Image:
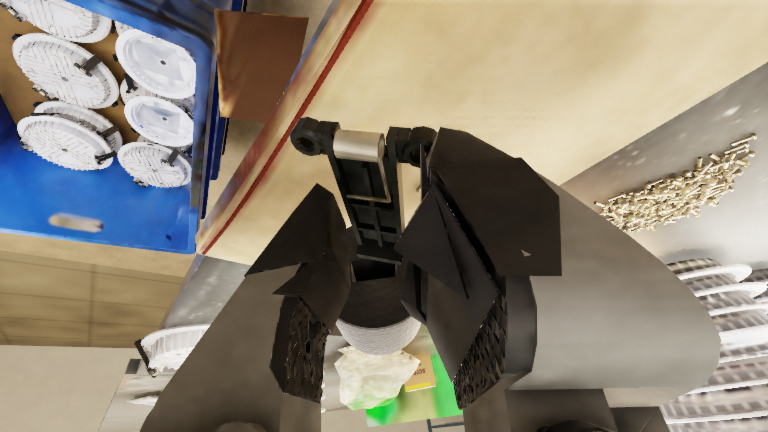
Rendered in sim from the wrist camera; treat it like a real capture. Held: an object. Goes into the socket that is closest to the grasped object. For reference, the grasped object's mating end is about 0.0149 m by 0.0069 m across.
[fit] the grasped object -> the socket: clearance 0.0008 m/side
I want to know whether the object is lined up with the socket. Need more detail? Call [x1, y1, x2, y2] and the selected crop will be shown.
[230, 120, 470, 360]
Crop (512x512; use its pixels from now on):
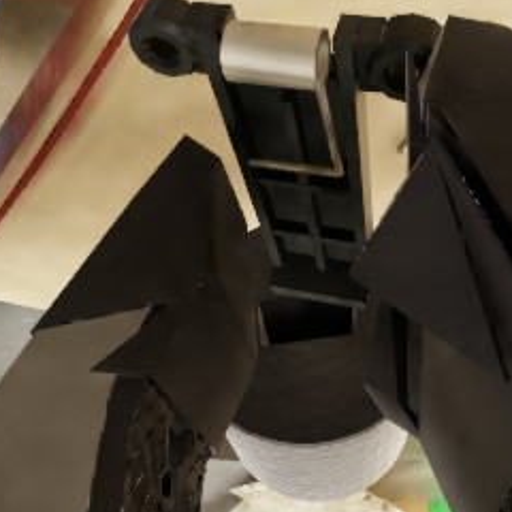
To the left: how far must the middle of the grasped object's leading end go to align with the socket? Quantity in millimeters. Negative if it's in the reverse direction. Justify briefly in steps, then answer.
Leading end at (324, 281), socket at (307, 316)
Gap along the axis ≈ 11.8 mm
Pushed straight in, it lands at (326, 314)
Its miss has a component of 18.9 px to the right
Scale that way ≈ 5.92 px/mm
Offset = 18.9 / 5.92 = 3.2 mm
Answer: 3.2
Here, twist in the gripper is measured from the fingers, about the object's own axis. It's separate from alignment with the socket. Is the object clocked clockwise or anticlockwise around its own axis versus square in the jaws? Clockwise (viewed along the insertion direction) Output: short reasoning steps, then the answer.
Across its leading end, its midline runs from (278, 273) to (371, 289)
Square in the fingers, that would run from (276, 284) to (372, 277)
So it's rolled about 15° clockwise
Answer: clockwise
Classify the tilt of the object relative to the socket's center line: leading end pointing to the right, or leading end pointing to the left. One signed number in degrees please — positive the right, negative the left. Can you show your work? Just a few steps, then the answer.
Leading end at (324, 281)
30 mm back along its center line: (298, 160)
If it were straight, that would be at (315, 155)
The difference has a component of 17.3 px to the left
At about 8.81 px/mm, that's 17.3 / 8.81 = 2.0 mm
Its rear end leans asin(2.0 / 30) = 4° that way, so its leading end points to the right
Answer: 4
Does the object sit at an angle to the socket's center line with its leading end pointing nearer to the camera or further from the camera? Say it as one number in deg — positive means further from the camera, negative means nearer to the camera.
1
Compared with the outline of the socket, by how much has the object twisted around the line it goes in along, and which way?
Clockwise, 21°.
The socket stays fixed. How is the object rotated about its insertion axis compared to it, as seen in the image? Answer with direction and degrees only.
clockwise 21 degrees
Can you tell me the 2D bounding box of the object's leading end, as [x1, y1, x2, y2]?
[272, 254, 376, 310]
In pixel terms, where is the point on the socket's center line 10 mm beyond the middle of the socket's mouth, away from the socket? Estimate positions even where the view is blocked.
(304, 288)
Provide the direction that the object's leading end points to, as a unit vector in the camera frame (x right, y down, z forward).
[0.09, 0.56, 0.82]
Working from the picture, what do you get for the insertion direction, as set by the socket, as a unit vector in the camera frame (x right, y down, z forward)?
[0.03, 0.58, 0.81]
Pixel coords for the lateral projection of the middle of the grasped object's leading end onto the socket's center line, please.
(303, 283)
